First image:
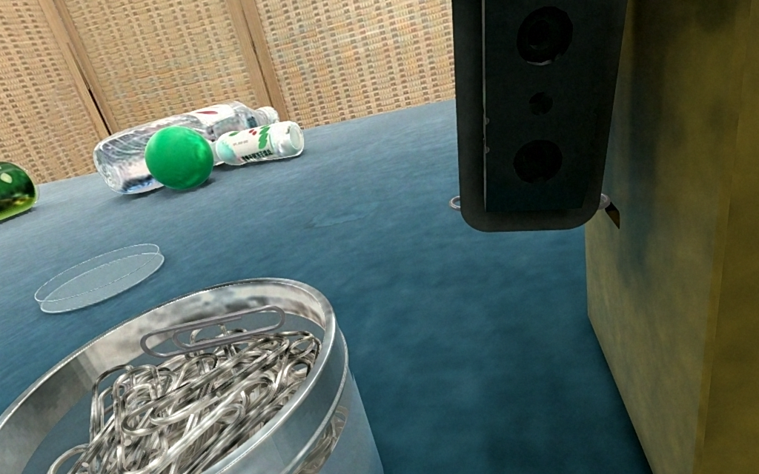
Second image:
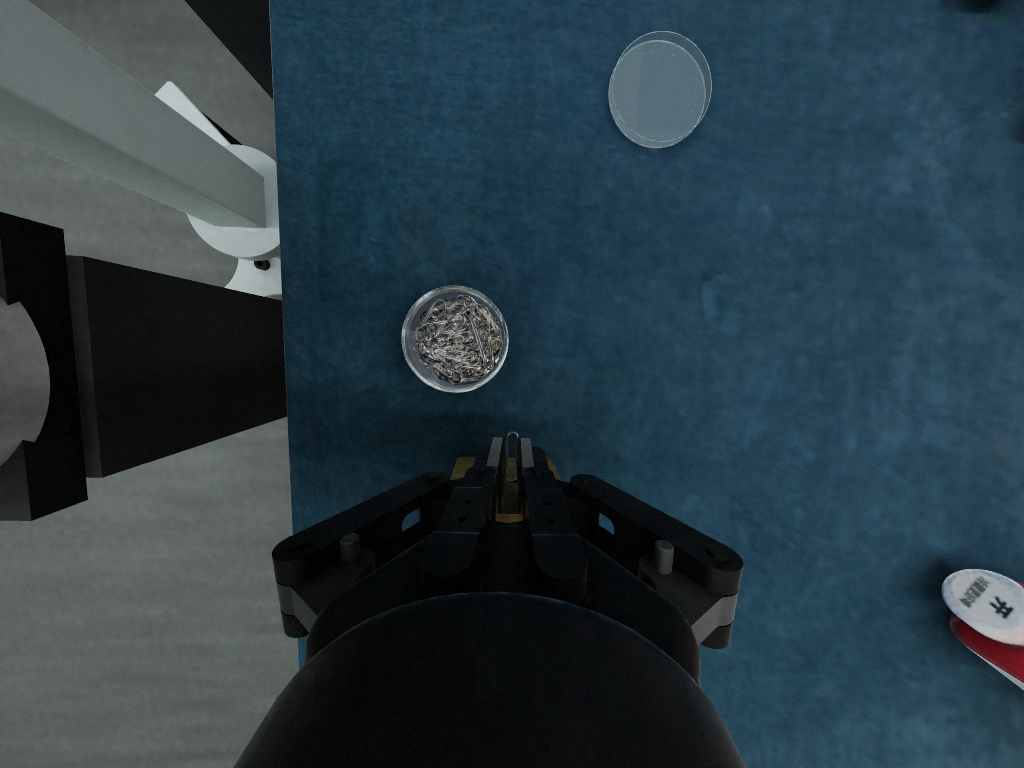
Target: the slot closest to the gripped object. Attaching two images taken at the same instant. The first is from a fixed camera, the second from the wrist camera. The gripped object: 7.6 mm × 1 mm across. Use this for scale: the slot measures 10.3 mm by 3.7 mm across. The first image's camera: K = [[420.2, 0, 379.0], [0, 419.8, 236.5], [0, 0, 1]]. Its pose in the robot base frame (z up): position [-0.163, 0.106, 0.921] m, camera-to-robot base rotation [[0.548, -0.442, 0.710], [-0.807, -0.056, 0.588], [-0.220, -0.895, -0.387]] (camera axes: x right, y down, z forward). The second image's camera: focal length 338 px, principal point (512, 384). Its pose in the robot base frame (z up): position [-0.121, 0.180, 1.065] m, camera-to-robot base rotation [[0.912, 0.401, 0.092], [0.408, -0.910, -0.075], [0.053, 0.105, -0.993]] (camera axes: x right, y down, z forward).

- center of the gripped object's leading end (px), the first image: (609, 199)
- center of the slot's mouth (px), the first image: (611, 211)
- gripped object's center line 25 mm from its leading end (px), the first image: (469, 204)
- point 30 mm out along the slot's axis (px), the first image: (456, 230)
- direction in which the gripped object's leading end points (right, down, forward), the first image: [0.98, -0.02, -0.20]
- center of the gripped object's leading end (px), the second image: (511, 481)
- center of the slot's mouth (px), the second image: (518, 480)
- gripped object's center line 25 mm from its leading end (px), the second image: (511, 438)
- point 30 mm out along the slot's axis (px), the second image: (520, 428)
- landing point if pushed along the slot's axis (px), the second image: (511, 483)
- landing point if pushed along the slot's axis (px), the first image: (618, 198)
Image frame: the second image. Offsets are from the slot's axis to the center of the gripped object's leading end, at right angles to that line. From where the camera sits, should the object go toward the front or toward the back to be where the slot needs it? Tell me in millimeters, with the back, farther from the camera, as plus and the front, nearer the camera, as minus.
+4.7 mm
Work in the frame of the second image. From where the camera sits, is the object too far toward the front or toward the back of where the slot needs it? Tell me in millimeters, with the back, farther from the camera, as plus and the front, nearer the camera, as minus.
-4.7 mm
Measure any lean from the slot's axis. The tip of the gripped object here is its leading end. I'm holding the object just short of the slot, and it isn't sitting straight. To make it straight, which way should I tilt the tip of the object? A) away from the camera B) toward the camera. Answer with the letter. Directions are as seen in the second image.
B
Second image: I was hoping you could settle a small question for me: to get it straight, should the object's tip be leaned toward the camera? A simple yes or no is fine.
Yes
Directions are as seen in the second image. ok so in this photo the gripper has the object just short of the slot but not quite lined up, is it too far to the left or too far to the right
too far to the left
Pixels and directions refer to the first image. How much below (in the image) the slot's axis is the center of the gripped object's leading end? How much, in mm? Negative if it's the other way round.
-2.3
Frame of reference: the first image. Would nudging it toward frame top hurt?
Yes
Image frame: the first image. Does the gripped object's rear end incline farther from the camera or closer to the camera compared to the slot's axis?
closer
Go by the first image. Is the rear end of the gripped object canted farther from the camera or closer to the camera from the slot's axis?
closer
